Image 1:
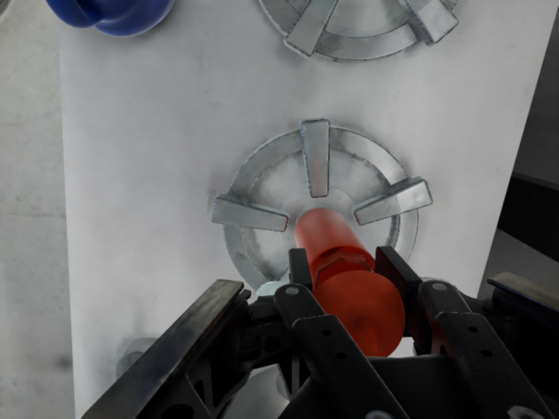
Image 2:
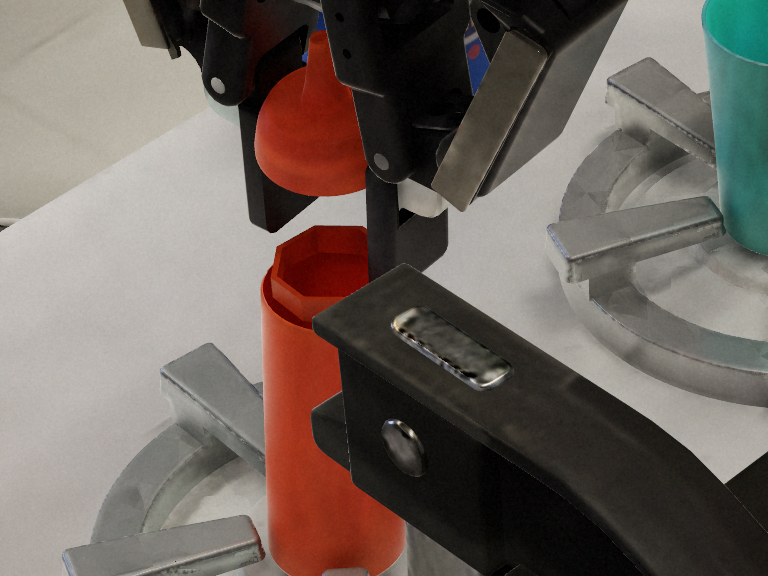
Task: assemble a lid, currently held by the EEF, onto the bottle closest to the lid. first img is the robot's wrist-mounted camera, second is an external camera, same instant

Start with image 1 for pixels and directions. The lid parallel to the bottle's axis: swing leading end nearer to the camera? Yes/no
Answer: No

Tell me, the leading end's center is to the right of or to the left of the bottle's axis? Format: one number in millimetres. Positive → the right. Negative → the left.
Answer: 0.0

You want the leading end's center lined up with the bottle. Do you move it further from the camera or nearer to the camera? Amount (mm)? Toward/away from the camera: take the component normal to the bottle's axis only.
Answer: 6.3 mm further

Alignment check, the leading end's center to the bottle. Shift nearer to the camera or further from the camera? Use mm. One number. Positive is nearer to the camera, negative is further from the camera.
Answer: -6.3
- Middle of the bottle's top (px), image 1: [345, 287]
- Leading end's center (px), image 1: [353, 311]
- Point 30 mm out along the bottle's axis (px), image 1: [358, 325]
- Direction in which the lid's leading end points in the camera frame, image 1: [-0.03, -0.38, 0.92]
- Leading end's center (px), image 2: [332, 143]
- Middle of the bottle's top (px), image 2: [332, 262]
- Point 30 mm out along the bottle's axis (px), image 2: [322, 160]
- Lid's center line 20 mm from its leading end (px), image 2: [321, 78]
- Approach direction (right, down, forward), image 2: [0.07, 0.77, 0.64]
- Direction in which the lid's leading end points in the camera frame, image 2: [0.11, 0.69, 0.72]
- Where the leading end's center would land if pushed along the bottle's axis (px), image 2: [342, 246]
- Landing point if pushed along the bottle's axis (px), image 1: [341, 275]

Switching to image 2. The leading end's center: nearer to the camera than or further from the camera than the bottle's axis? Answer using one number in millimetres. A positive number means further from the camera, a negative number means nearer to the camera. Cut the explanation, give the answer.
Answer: 5.8

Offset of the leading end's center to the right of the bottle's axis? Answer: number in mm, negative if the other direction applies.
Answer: 2.7

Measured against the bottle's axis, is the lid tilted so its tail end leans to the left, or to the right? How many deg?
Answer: 3° left

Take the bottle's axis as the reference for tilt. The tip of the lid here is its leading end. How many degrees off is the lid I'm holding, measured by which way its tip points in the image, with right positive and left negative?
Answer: 3°
